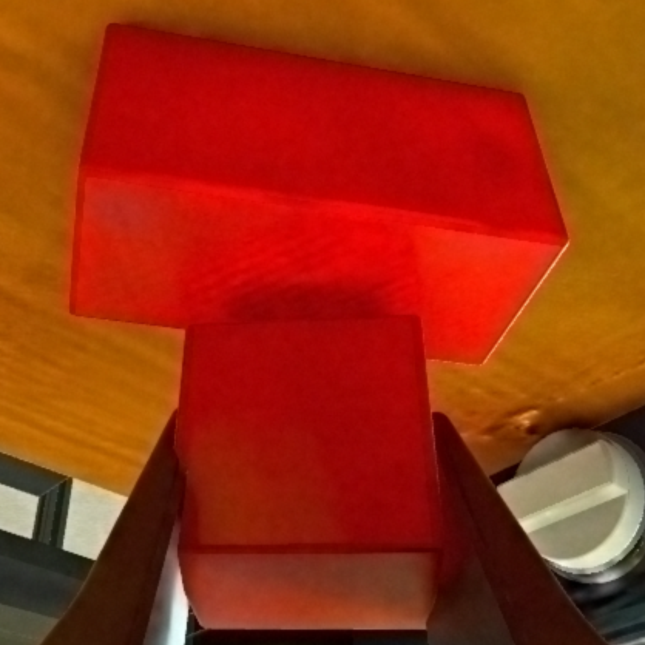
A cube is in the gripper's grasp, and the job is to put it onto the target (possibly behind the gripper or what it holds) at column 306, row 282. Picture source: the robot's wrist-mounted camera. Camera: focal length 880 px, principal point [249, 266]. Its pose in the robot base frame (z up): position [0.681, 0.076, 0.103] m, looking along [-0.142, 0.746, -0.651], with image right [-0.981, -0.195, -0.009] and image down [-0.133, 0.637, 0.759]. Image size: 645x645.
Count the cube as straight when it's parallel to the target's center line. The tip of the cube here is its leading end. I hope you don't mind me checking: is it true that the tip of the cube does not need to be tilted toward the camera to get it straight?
Yes

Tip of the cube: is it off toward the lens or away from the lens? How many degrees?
Toward the lens, 3°

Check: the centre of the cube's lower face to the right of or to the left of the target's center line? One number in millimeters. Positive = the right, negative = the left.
-0.4

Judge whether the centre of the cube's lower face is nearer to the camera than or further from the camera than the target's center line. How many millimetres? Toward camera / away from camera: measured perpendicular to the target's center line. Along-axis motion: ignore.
Further, 13.0 mm

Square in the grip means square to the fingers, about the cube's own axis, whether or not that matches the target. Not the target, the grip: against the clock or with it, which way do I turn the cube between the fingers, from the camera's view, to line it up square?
with

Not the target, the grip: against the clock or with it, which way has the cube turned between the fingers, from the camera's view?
against

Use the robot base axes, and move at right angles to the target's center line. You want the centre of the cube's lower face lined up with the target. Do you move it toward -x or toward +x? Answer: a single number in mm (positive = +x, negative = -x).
3.1

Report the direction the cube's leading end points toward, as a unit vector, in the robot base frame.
[-0.01, -0.06, -1.00]

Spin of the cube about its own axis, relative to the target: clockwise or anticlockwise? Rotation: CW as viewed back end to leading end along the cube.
Anticlockwise

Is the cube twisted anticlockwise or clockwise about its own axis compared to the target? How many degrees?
Anticlockwise, 17 degrees

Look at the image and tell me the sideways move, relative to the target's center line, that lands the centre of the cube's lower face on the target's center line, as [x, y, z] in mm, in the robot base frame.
[3.1, -12.7, 0.0]

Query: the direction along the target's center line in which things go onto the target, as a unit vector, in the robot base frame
[0.00, 0.00, -1.00]

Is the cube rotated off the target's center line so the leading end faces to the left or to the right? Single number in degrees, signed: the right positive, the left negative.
1

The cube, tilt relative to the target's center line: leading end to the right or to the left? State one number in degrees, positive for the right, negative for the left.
1

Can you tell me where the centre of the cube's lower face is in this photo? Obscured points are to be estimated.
[307, 376]

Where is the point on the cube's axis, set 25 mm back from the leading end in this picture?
[309, 557]

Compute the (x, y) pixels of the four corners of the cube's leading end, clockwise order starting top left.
[183, 320], [424, 311], [414, 423], [215, 427]

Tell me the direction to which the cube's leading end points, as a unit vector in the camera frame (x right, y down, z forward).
[0.03, -0.79, 0.61]

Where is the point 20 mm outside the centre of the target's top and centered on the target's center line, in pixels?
[312, 415]

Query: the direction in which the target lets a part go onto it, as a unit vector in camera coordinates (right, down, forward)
[0.01, -0.76, 0.65]

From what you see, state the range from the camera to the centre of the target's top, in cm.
11.5 cm

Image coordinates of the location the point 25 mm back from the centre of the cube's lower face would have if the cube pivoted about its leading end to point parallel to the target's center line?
[315, 553]
